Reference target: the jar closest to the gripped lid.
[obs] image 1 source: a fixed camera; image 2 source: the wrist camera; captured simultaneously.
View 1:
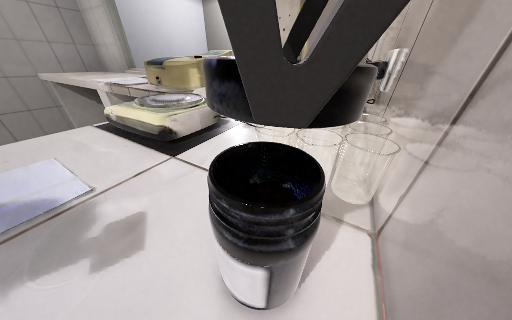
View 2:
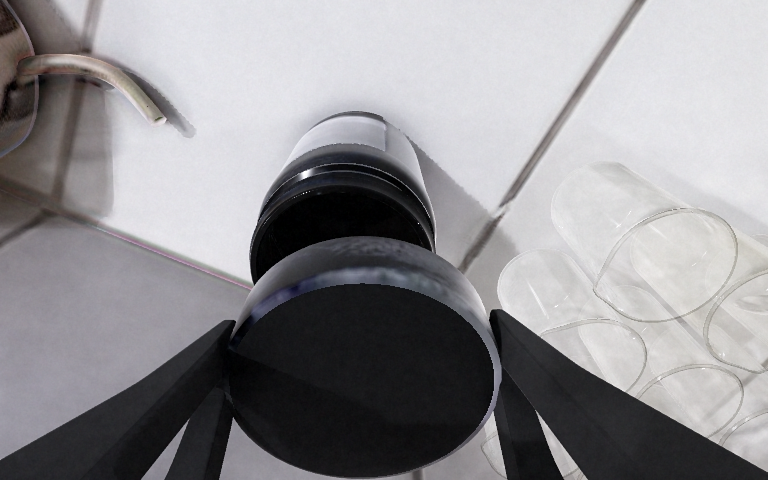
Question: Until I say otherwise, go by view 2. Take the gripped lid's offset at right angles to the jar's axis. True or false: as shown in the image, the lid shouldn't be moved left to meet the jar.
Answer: False

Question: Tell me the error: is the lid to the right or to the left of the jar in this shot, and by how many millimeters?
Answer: To the right, 8 millimeters

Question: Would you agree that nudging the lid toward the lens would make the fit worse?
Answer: No

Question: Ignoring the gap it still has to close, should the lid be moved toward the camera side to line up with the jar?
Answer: Yes

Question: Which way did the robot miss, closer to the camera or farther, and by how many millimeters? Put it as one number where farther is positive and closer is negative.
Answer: +5 mm

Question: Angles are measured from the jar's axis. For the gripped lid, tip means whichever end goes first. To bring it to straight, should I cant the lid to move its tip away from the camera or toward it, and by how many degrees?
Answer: Tip away from the camera, 2°

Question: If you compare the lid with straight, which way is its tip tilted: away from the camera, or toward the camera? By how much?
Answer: Toward the camera, 2 degrees
